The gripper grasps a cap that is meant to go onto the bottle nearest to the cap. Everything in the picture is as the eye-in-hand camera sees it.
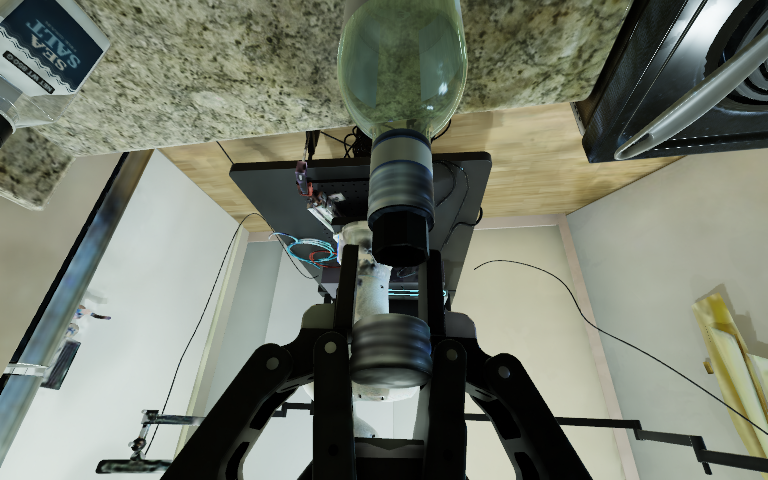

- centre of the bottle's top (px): (400, 256)
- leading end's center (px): (390, 329)
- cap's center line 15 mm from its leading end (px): (390, 369)
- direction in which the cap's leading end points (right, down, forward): [0.02, -0.80, 0.61]
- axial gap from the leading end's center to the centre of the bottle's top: 29 mm
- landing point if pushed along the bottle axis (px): (392, 260)
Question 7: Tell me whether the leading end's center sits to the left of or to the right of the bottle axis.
left
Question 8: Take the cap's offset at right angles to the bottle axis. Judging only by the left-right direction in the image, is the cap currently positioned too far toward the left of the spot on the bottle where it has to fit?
Yes
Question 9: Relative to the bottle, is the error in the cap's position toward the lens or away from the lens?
Away from the lens
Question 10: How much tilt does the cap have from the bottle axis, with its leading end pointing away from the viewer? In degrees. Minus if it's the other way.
9
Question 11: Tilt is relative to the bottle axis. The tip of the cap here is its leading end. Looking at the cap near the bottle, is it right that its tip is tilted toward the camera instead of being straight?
No
